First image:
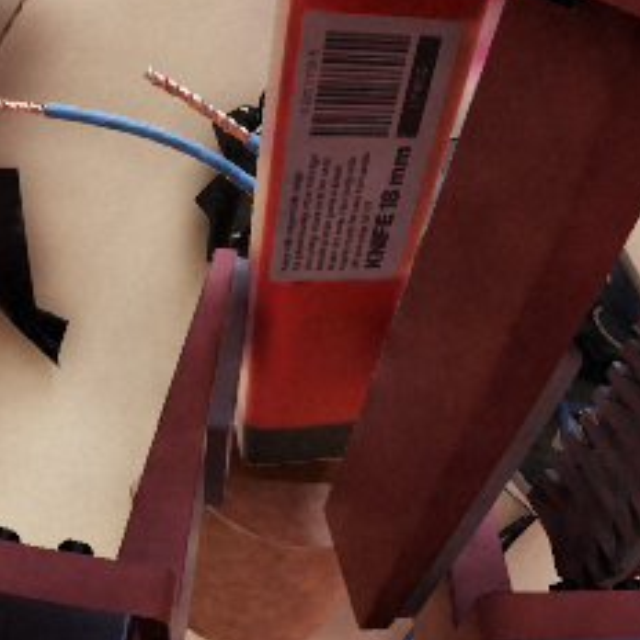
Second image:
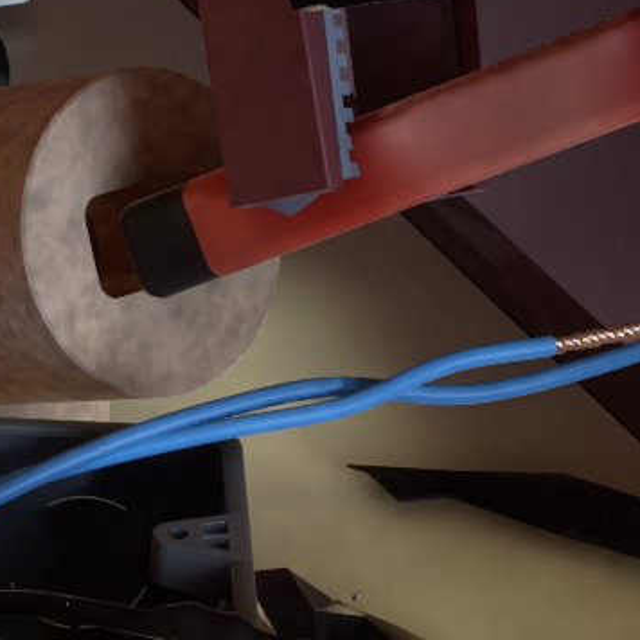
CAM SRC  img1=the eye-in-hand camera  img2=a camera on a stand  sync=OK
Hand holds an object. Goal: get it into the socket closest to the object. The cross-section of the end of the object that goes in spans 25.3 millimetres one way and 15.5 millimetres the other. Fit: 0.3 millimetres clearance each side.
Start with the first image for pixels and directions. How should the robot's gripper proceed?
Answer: Swing the object's tail end 6° right and 15° away from the camera, pivoting on its leading end. Shift the object 0.8 mm right and 1.6 mm towards the camera. Then slide it straight in.
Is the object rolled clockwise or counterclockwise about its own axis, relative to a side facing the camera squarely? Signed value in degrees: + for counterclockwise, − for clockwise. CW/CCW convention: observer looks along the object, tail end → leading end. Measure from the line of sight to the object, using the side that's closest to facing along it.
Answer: 19
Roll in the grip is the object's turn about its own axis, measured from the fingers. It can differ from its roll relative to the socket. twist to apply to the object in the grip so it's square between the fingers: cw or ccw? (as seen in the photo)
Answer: cw
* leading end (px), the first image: [293, 437]
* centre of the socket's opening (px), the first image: [290, 454]
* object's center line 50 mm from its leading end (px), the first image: [326, 271]
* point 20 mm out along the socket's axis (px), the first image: [318, 387]
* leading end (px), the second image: [172, 241]
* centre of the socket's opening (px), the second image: [156, 231]
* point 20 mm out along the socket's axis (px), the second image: [237, 224]
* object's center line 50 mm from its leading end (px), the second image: [415, 147]
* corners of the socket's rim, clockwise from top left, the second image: [80, 200], [207, 162], [229, 262], [103, 302]
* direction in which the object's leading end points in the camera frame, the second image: [-0.71, 0.27, 0.65]
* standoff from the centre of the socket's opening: 3.6 mm
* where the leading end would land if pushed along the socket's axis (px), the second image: [158, 243]
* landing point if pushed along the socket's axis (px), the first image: [289, 448]
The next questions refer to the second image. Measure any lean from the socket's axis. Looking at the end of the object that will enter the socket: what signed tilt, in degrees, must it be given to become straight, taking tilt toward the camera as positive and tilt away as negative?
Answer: -10°
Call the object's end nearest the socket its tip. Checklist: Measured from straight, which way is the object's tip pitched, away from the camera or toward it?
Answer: The tip is pitched 10° toward the camera.
